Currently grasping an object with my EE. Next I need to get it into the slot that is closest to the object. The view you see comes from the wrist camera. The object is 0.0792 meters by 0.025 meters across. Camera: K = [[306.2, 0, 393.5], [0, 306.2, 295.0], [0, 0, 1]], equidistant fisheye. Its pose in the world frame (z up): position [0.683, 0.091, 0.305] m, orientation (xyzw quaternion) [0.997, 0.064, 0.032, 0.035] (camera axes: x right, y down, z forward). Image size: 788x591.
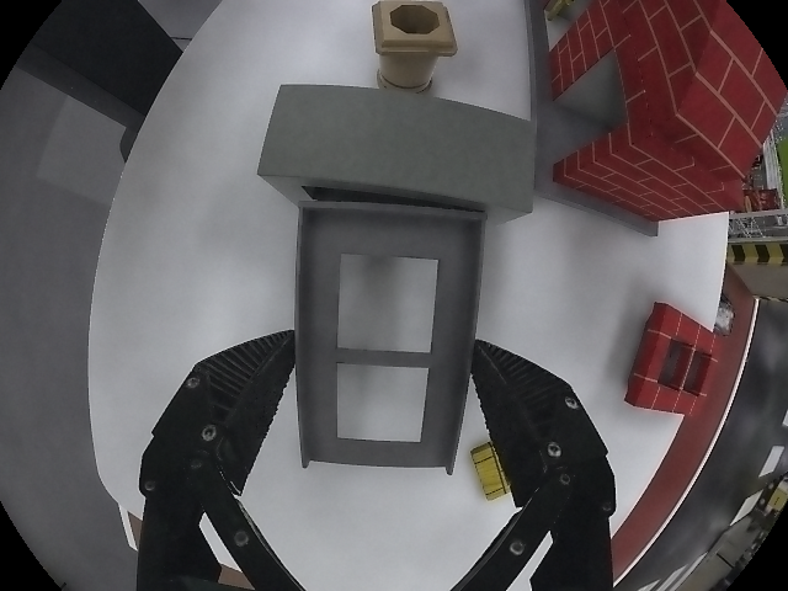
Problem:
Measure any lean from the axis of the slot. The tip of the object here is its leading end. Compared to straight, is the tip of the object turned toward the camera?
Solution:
Yes
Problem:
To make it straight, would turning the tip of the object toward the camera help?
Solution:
No
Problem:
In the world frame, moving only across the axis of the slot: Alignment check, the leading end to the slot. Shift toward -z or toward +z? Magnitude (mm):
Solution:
Can't tell exactly from this view: somewhere between 9 mm -z and 2 mm +z. A closer look or another angle would help.
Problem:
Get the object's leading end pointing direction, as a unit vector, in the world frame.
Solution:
[-0.07, 1.00, 0.06]
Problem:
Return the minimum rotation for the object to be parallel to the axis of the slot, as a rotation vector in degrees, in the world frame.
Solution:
[-4, 0, -4]
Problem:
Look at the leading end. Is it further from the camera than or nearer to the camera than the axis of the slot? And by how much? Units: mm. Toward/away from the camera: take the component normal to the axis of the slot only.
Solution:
Can't tell exactly from this view: somewhere between 8 mm nearer and 3 mm further. I'd look again from closer, or from another side.
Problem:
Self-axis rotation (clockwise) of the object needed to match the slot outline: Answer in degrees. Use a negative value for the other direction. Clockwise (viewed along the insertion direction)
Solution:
1
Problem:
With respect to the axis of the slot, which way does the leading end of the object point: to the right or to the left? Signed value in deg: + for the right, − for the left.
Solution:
-4
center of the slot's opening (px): [392, 202]
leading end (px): [392, 208]
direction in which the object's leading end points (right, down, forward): [0.06, -0.99, -0.14]
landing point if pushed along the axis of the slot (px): [393, 200]
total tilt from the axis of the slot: 5°
